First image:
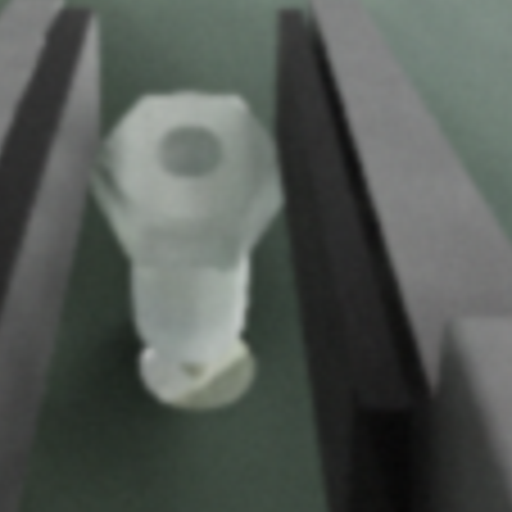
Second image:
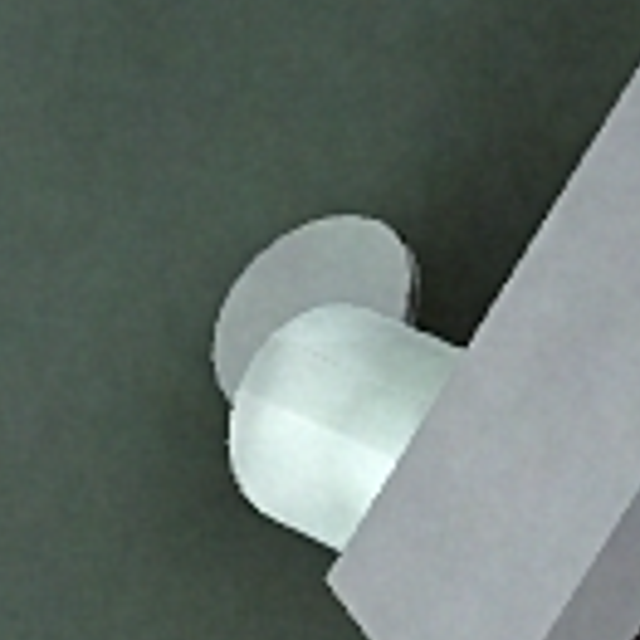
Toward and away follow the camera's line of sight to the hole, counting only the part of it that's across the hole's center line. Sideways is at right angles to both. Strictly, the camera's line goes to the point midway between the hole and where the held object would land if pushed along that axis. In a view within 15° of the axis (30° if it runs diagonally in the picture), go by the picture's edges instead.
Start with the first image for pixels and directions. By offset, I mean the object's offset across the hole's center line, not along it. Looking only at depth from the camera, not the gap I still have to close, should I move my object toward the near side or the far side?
Toward the near side.
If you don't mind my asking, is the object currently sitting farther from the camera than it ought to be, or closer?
farther
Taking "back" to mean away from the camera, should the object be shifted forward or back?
forward
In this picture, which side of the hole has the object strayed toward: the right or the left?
It has strayed toward the left.
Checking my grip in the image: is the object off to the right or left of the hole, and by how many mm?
Left, 1 mm
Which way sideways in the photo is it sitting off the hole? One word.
left
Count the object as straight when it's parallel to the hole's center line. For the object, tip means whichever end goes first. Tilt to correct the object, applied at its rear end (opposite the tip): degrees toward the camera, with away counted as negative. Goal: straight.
-14°
